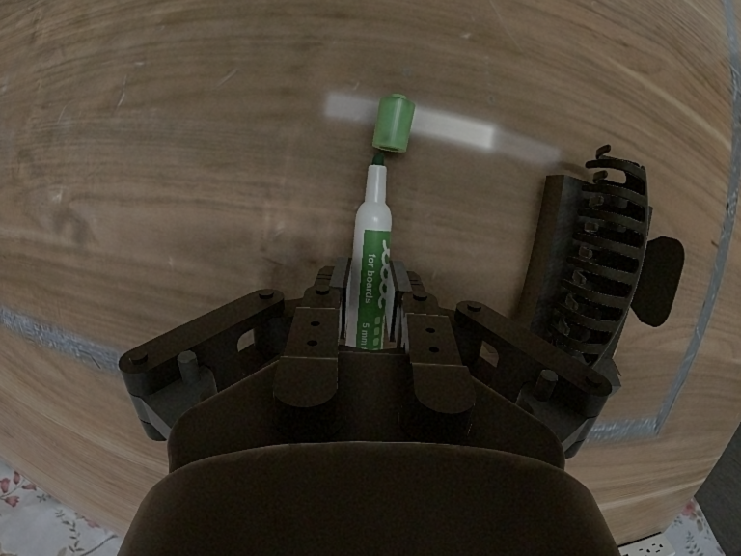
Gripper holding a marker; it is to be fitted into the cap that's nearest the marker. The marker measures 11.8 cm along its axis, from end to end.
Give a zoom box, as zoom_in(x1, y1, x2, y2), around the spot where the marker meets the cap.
zoom_in(330, 130, 440, 240)
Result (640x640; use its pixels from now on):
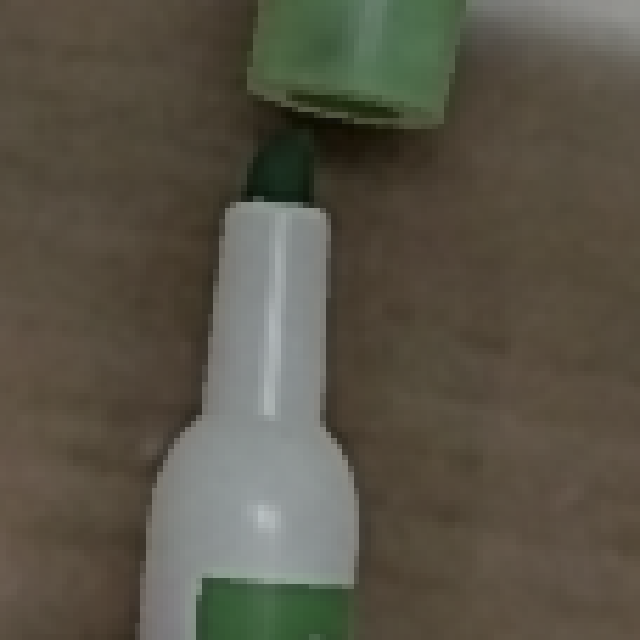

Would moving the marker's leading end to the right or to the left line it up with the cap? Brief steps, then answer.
Leading end at (294, 126), cap at (343, 105)
Gap along the axis ≈ 3.2 mm
Pushed straight in, it lands at (301, 86)
Its miss has a component of 44.6 px to the left
Scale that way ≈ 12.83 px/mm
Offset = 44.6 / 12.83 = 3.5 mm
Answer: Right

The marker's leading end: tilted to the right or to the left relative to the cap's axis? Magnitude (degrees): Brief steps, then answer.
Leading end at (294, 126)
30 mm back along its center line: (265, 511)
If it were straight, that would be at (224, 505)
The difference has a component of 41.4 px to the right
At about 13.03 px/mm, that's 41.4 / 13.03 = 3.2 mm
Its tail end leans asin(3.2 / 30) = 6° that way, so its leading end points to the left
Answer: Left, 6°
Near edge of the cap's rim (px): (345, 97)
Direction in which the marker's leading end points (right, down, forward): [0.07, -0.98, -0.17]
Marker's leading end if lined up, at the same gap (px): (336, 144)
